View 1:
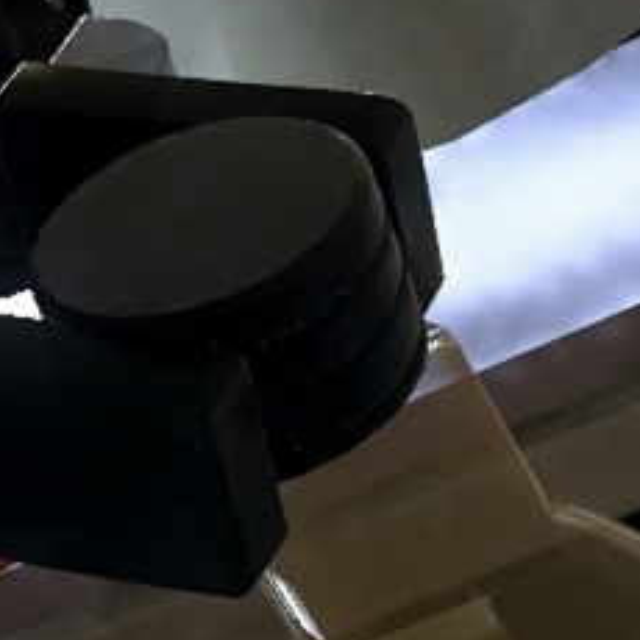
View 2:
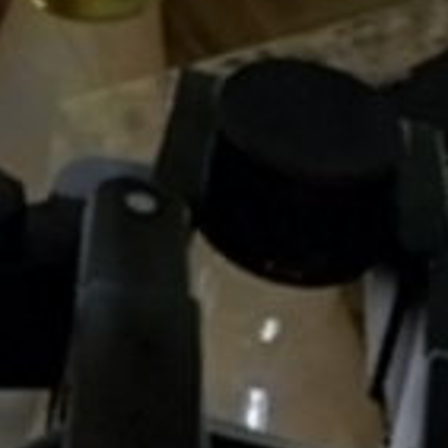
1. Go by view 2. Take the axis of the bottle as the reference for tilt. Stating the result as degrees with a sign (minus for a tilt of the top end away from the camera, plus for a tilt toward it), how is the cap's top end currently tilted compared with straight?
-12°
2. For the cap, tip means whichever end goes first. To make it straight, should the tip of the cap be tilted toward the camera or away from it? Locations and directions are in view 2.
The tip should be tilted 12° away from the camera.
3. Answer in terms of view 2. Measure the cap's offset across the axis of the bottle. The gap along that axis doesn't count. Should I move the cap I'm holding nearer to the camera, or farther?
I should move it farther.
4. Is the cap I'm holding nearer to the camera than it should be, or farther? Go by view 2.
It's nearer than it should be.
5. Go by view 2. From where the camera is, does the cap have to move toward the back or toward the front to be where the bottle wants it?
back
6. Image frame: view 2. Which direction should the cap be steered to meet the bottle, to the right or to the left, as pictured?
It should be steered to the left.
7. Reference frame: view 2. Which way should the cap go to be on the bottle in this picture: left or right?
left
